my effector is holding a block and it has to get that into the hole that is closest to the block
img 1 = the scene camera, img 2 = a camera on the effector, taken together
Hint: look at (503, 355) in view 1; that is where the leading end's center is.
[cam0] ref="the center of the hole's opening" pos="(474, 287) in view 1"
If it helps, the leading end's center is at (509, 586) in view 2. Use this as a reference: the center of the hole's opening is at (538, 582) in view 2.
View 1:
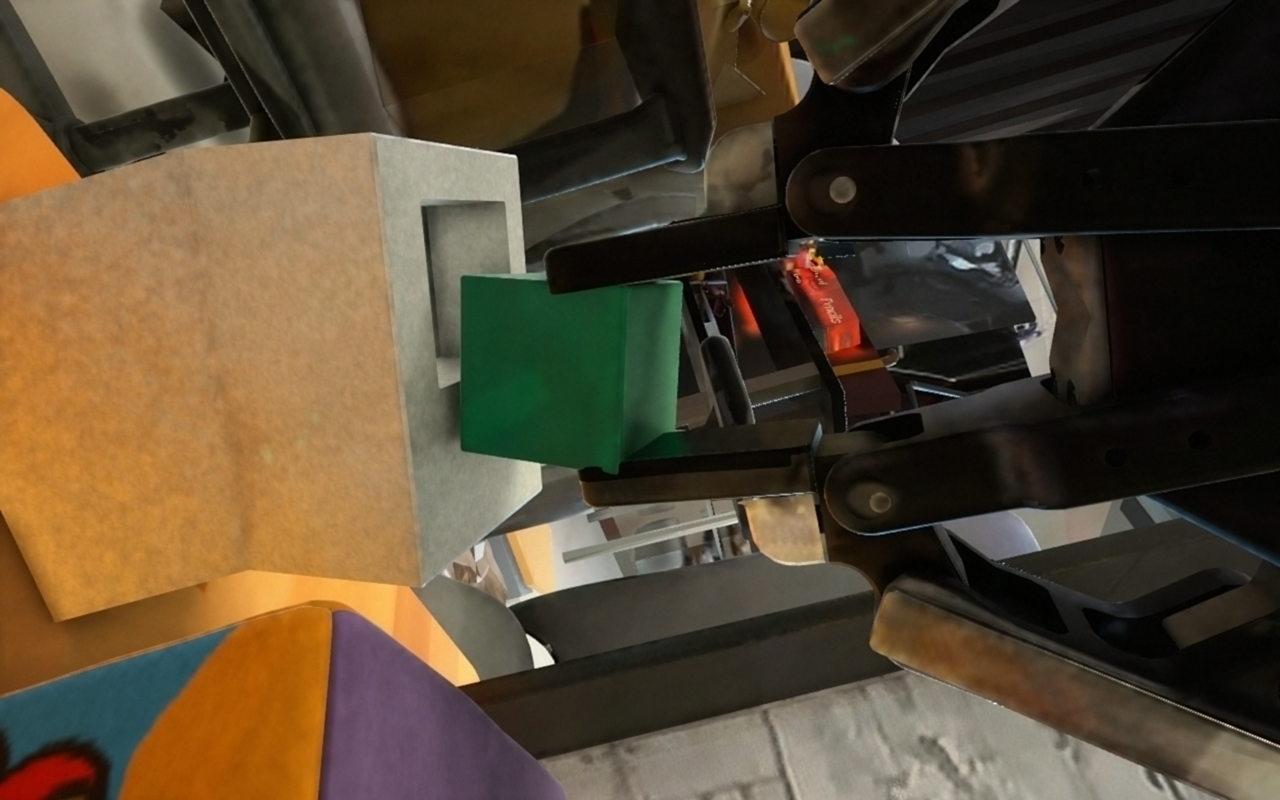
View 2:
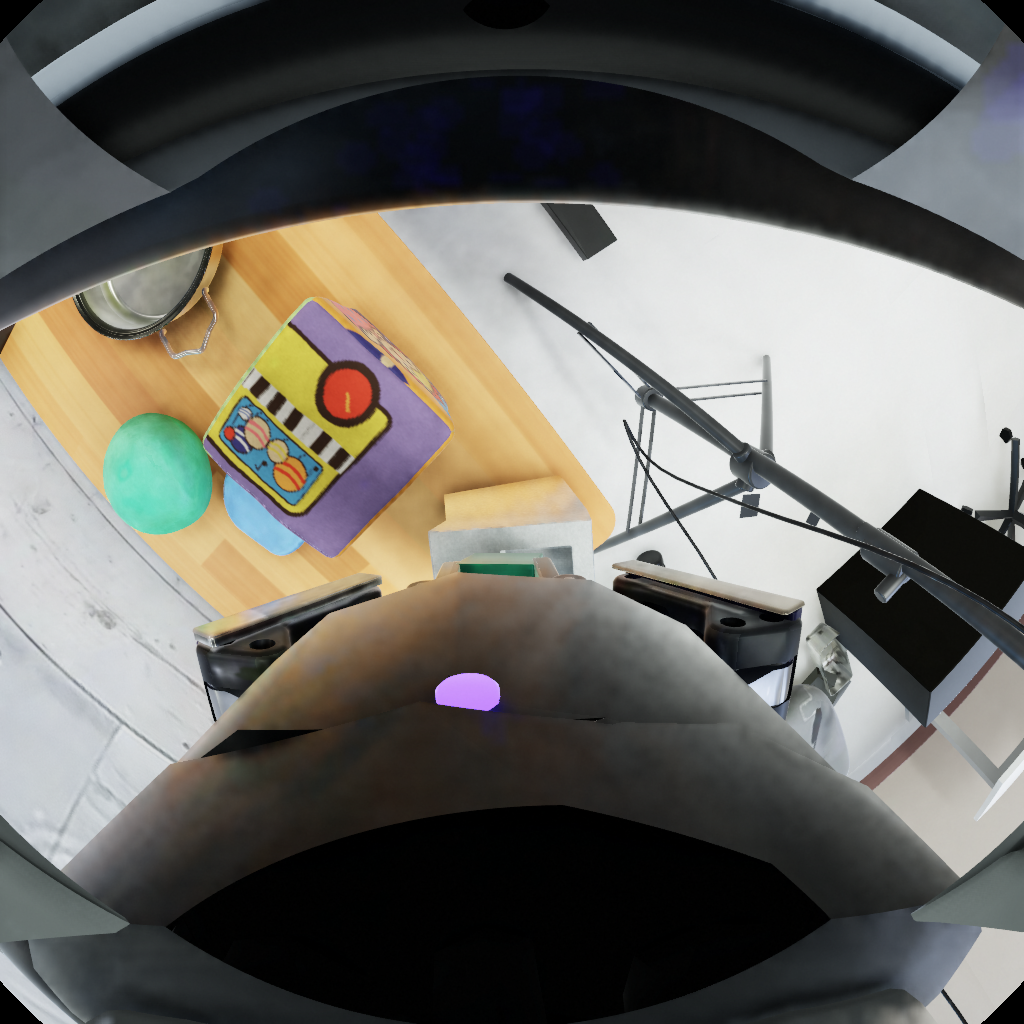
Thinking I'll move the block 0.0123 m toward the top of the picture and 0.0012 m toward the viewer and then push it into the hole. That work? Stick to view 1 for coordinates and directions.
Not yet. Swing the block's tail end 4° toward the top of the picture and 3° away from the viewer, pivoting on its leading end. Twist it 3° anticlockwise, as seen from its tail end. Then make that move, and slide it straight in.
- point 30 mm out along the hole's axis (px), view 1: (632, 284)
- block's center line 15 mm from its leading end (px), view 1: (578, 362)
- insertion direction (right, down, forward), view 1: [-0.96, -0.02, 0.29]
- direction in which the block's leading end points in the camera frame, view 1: [-0.94, -0.10, 0.33]
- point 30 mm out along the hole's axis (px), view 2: (535, 603)
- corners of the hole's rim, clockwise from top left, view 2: (499, 550), (572, 545), (576, 612), (506, 617)
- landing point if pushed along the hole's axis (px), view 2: (510, 583)
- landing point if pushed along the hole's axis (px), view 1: (480, 355)
